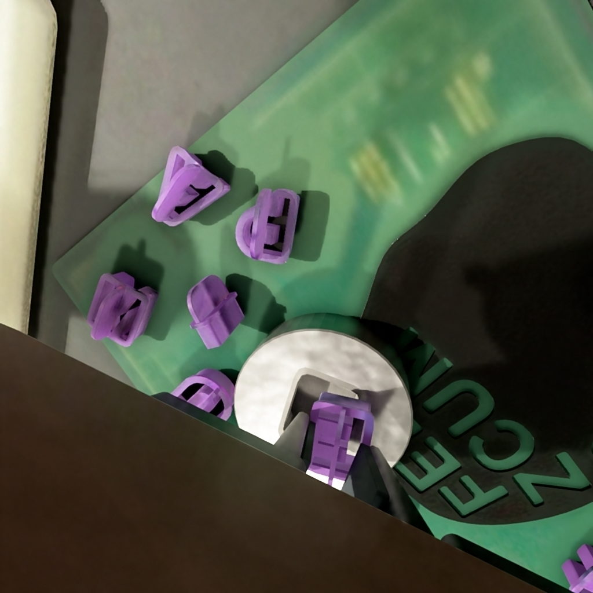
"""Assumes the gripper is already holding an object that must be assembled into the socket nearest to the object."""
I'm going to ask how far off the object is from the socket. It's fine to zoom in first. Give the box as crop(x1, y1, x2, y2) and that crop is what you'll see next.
crop(250, 310, 440, 500)
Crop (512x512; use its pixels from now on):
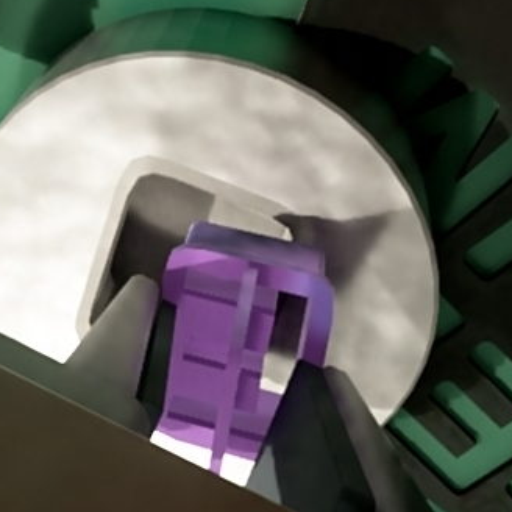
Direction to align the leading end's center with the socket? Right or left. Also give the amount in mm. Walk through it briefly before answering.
Leading end at [244, 312], socket at [184, 282]
Gap along the axis ≈ 3.5 mm
Pushed straight in, it lands at [247, 298]
Its miss has a component of 64.0 px right
Scale that way ≈ 7.2 px/mm
Offset = 64.0 / 7.2 = 8.9 mm
=> 8.9 mm left
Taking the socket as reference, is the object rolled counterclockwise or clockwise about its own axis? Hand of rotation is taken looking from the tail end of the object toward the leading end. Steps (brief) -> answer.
Across its leading end, its midline runs from [179, 297] to [311, 328]
Matched to the socket, that would run from [182, 286] to [308, 339]
So it's rolled about 11° counterclockwise
=> Counterclockwise
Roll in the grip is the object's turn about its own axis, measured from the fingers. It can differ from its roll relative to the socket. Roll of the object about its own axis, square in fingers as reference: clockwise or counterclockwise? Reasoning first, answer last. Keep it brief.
Across its leading end, its midline runs from [179, 297] to [311, 328]
Square in the fingers, that would run from [183, 283] to [306, 342]
So it's rolled about 14° counterclockwise
=> Counterclockwise
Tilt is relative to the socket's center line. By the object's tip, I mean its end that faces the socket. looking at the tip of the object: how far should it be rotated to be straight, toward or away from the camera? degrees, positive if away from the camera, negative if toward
-4°
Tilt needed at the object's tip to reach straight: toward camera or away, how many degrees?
Toward, 4°
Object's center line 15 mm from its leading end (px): [232, 374]
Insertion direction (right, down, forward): [0.21, -0.25, 0.94]
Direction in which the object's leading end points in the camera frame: [0.21, -0.18, 0.96]
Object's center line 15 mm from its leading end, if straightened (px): [232, 383]
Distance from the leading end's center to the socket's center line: 8.9 mm
